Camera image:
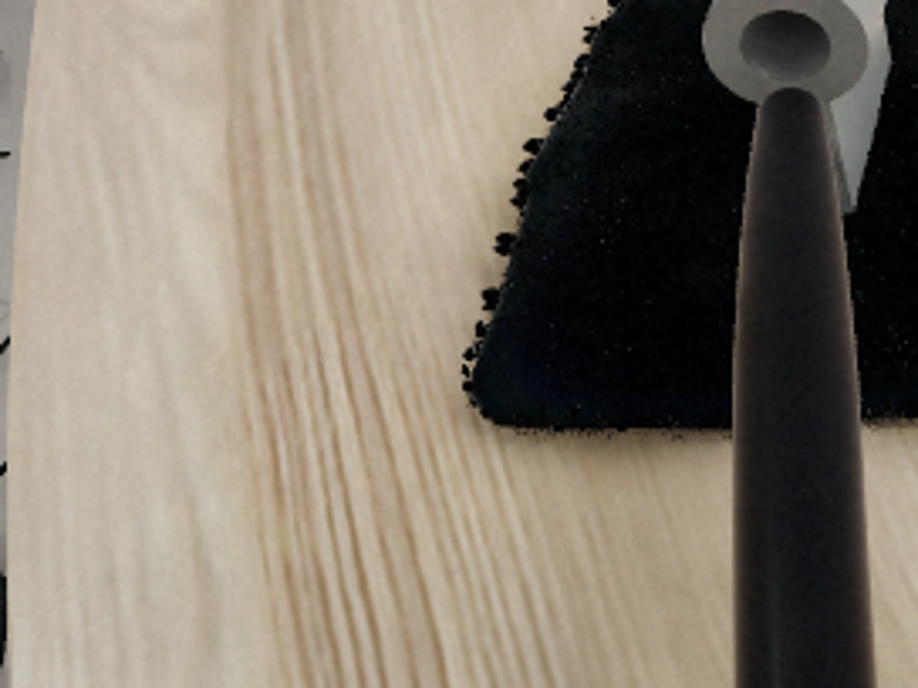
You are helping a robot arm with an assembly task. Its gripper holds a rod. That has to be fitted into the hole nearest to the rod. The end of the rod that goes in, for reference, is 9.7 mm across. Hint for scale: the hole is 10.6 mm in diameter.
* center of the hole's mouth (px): [785, 46]
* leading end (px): [790, 103]
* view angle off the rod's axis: 32°
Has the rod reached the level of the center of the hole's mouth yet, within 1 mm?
no
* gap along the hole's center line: 8.6 mm
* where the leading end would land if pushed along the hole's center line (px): [803, 63]
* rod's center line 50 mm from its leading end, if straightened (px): [701, 400]
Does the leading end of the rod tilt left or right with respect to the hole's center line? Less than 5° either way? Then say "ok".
left
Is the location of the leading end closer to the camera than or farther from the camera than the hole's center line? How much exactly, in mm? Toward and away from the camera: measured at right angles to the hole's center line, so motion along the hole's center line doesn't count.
farther, 1.8 mm
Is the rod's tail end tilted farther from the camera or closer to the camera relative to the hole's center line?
closer
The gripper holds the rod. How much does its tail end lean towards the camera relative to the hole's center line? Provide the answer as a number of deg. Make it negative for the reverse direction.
+6
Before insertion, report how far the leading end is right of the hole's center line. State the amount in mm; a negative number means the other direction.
+2.6
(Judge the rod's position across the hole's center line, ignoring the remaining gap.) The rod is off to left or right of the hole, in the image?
Right
